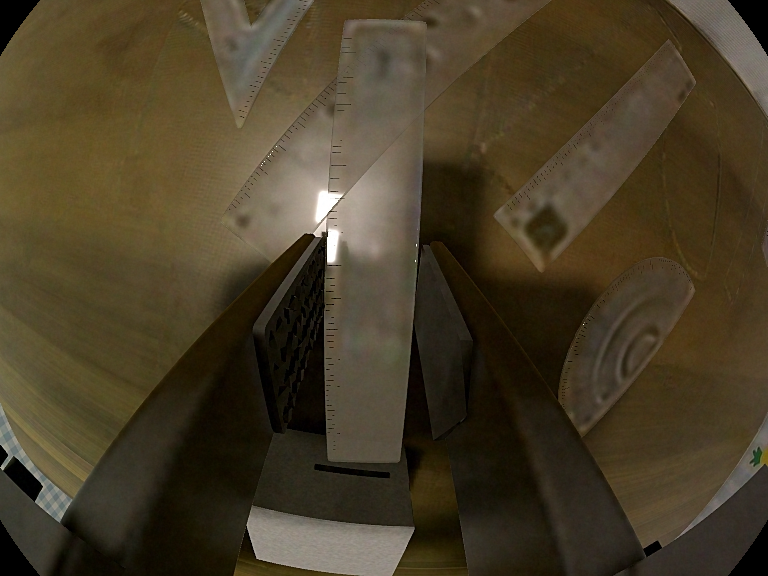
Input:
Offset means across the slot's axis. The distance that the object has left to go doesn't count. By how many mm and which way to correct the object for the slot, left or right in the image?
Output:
3.6 mm left
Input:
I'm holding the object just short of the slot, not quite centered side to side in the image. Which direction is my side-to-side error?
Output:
Rightward.
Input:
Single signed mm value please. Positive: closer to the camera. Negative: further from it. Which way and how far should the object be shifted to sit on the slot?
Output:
3.5
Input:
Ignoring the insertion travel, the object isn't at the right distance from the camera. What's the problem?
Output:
It's too far from the camera.
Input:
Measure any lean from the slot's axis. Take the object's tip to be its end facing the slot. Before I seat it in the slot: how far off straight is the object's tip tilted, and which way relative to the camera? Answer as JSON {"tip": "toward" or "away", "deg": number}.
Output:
{"tip": "toward", "deg": 3}
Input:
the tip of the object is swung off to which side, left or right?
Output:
right
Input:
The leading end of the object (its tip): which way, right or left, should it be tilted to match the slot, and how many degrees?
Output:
Left, 6°
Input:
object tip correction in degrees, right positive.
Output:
-6
